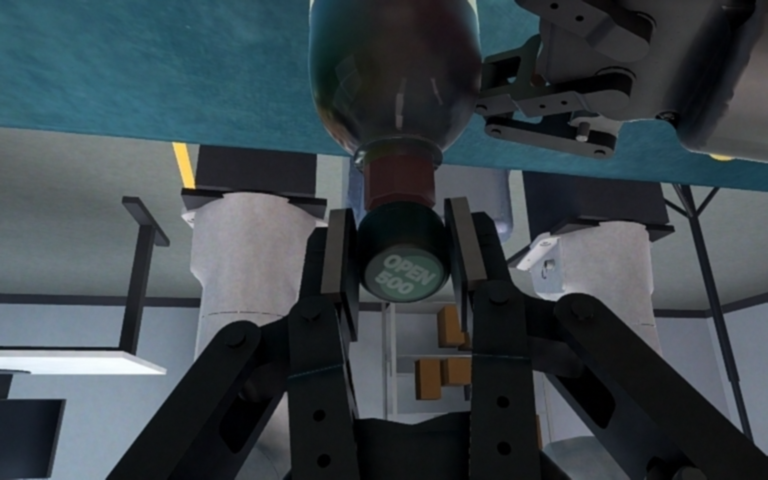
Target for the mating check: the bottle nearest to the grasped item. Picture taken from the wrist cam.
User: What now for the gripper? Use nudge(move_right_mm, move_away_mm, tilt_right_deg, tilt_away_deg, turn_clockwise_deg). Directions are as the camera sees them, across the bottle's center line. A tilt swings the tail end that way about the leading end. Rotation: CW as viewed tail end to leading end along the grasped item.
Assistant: nudge(-0.3, -0.3, -2, 27, 0)
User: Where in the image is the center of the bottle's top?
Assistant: x=399, y=206
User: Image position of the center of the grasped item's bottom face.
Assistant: x=401, y=234
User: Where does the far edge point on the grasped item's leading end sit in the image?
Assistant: x=402, y=265
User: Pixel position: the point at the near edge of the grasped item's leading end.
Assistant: x=399, y=200
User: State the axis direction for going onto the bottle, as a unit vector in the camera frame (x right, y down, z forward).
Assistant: [-0.01, -0.94, 0.35]
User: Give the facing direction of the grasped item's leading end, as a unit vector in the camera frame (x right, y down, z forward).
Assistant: [-0.02, -0.68, 0.74]
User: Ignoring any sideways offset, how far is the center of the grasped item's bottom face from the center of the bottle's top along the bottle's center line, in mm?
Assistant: 10 mm
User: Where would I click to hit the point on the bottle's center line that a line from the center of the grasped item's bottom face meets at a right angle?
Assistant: x=400, y=234
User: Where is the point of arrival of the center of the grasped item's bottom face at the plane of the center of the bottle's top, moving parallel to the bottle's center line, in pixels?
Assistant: x=400, y=207
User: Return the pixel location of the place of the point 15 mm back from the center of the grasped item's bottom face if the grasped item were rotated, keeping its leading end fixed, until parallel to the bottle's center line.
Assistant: x=402, y=277
